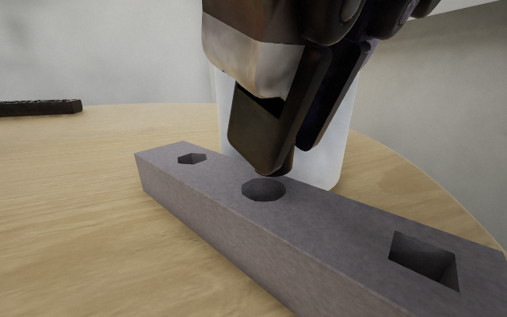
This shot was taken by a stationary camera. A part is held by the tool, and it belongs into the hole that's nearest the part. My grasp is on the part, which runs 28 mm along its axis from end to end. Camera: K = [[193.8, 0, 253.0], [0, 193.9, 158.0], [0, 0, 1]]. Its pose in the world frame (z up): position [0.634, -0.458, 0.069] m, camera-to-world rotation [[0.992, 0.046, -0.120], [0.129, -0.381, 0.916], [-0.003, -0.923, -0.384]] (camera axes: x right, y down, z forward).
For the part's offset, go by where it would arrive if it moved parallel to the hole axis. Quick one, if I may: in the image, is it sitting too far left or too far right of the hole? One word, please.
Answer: right

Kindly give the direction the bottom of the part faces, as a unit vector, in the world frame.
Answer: [0.06, 0.10, -0.99]

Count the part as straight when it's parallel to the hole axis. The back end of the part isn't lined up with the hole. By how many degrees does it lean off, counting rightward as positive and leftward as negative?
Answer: -4°

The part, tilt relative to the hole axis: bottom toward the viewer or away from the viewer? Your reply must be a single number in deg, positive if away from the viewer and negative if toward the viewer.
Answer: 6

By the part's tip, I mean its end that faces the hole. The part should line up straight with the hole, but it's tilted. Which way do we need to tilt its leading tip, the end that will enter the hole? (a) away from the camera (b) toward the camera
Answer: b

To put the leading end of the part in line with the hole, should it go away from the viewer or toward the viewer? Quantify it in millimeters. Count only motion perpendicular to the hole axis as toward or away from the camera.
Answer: Toward, 2.5 mm

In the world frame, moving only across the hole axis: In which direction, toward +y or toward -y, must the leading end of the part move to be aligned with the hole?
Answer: -y

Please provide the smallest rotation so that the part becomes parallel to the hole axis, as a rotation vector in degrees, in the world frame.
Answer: [-6, 4, 0]

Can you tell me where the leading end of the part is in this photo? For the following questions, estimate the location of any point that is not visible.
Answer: [272, 166]

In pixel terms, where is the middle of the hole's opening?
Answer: [263, 188]

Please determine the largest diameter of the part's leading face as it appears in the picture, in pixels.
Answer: 39 px

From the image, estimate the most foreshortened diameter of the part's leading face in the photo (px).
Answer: 20 px

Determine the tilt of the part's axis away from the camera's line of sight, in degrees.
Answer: 59°

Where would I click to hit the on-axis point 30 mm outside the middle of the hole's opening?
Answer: [264, 114]

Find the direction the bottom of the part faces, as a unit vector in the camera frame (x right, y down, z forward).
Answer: [0.08, 0.88, 0.47]

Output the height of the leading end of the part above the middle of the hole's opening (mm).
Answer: 8.8 mm

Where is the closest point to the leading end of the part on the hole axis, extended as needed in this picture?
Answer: [263, 169]

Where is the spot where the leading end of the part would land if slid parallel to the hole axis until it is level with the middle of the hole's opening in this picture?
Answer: [272, 185]

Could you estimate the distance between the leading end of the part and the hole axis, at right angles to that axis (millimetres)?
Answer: 4.4 mm
